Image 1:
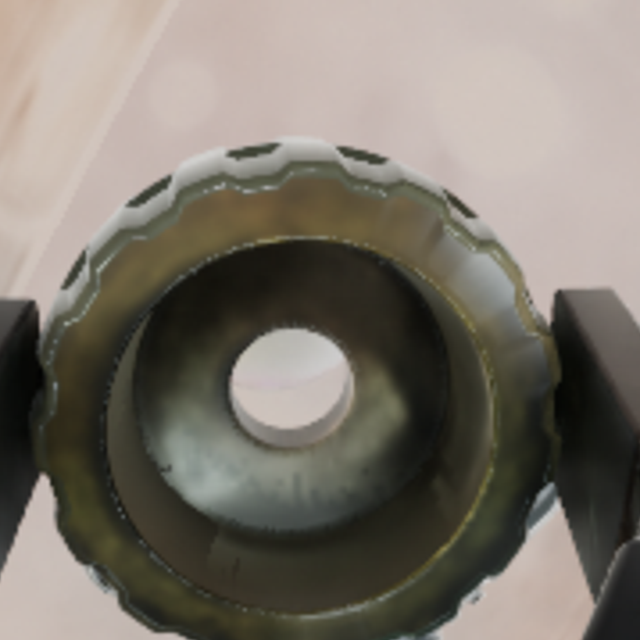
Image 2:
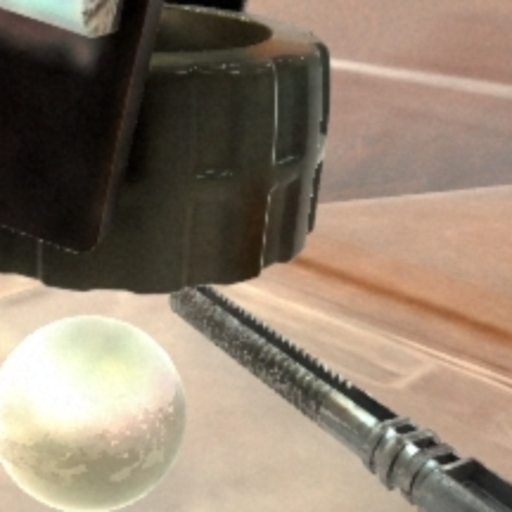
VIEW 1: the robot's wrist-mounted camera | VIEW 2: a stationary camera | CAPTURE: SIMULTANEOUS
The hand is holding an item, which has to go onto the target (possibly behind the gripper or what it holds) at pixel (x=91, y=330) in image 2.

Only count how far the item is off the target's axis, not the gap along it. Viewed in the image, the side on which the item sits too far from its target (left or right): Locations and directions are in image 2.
Right
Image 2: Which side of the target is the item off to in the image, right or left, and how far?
Right, 5.0 mm
